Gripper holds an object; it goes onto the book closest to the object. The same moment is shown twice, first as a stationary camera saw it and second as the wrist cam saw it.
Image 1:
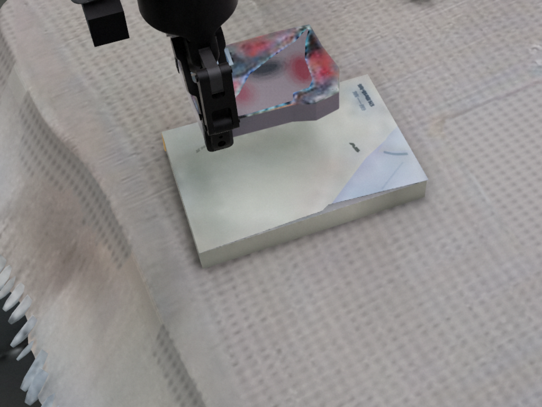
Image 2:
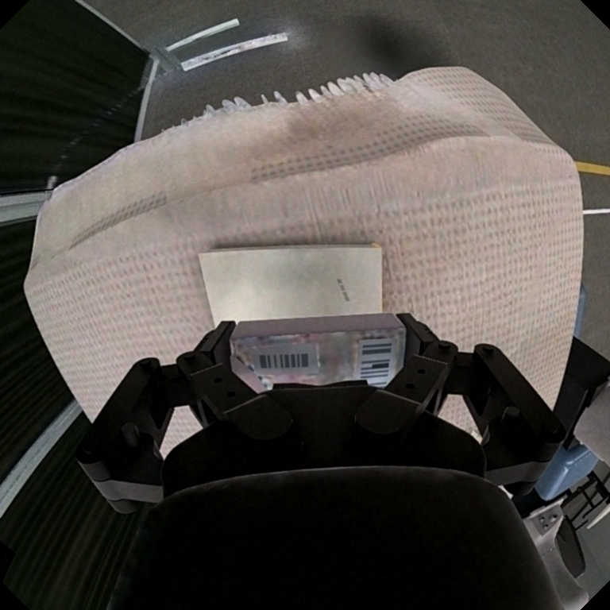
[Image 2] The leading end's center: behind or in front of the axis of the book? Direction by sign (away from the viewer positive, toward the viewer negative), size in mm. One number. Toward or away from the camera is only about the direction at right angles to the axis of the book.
-16
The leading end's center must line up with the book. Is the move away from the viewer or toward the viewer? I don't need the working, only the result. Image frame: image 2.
Away
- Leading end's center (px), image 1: (264, 94)
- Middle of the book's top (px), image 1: (288, 157)
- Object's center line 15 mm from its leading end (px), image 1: (263, 81)
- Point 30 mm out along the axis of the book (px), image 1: (287, 134)
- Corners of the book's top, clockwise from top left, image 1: (153, 133), (367, 73), (431, 182), (199, 252)
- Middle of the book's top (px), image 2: (300, 364)
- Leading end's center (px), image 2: (314, 406)
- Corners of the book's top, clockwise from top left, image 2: (198, 254), (382, 238), (374, 438), (244, 445)
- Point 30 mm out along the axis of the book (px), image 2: (299, 385)
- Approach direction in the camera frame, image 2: [0.00, -0.35, 0.94]
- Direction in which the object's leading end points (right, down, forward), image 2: [-0.02, -0.33, 0.94]
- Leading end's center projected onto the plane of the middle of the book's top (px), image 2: (312, 348)
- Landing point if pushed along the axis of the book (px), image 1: (267, 153)
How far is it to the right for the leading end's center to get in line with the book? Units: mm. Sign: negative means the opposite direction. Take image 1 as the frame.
18
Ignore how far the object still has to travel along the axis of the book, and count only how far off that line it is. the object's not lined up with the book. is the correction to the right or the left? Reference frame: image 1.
to the right
